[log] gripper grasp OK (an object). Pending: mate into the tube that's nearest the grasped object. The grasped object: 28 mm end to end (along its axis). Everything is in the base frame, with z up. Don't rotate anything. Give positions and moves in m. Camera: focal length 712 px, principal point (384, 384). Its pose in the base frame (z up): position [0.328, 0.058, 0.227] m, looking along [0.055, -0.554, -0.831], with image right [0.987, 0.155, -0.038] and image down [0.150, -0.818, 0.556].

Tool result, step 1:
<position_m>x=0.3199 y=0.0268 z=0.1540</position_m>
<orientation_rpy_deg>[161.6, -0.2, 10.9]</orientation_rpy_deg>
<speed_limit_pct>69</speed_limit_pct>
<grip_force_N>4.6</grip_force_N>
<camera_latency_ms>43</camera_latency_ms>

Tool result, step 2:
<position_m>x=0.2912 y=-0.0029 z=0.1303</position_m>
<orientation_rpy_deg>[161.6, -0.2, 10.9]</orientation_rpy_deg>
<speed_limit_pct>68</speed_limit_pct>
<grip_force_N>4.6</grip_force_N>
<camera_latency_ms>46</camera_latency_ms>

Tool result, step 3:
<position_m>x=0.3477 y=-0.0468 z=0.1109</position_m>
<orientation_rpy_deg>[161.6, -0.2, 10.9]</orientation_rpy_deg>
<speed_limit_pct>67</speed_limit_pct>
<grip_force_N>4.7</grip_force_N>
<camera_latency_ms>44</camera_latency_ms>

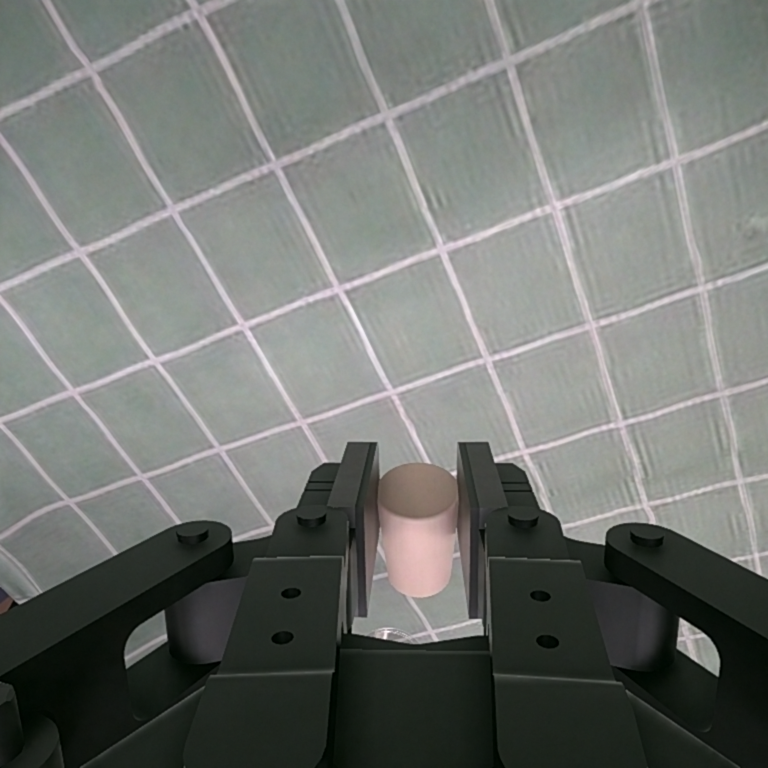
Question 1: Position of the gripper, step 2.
x=0.2912 y=-0.0029 z=0.1303
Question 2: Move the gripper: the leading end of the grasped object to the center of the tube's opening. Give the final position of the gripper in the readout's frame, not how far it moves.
x=0.3461 y=-0.0780 z=0.1135
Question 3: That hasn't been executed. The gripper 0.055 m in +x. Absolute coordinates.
x=0.4027 y=-0.0468 z=0.1109
